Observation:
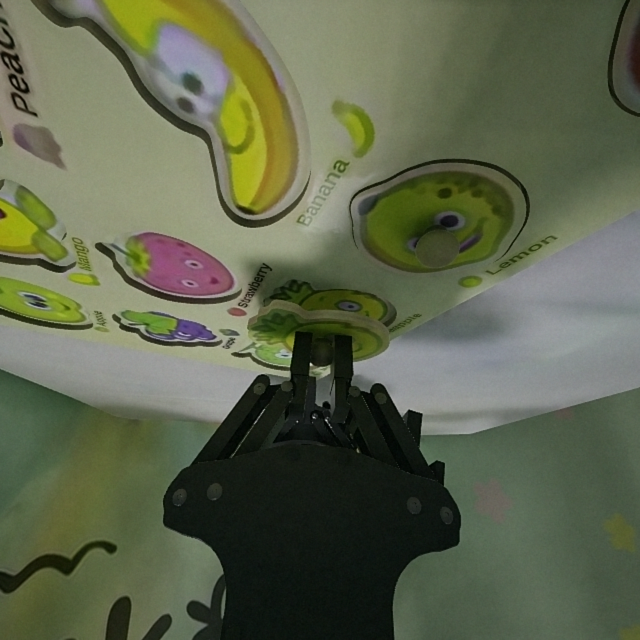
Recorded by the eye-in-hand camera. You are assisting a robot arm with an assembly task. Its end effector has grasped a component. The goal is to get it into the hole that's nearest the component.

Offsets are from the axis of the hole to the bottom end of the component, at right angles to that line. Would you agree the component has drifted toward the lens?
Yes
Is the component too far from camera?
No
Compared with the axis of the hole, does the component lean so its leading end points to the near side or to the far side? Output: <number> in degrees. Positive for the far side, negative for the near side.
1
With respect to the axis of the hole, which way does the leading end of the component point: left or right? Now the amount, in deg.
1° right
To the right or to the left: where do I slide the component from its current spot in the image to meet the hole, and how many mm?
To the right, 4.7 mm
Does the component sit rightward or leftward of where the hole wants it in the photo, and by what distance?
Leftward, 4.7 mm
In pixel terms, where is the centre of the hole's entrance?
(330, 313)
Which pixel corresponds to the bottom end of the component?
(319, 332)
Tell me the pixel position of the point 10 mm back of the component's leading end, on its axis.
(317, 353)
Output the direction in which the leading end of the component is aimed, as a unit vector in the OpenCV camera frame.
[0.06, -0.89, 0.46]
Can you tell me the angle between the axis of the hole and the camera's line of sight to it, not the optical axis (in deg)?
62
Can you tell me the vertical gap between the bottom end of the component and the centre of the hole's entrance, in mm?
12.9
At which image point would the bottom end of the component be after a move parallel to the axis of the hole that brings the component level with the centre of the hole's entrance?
(320, 307)
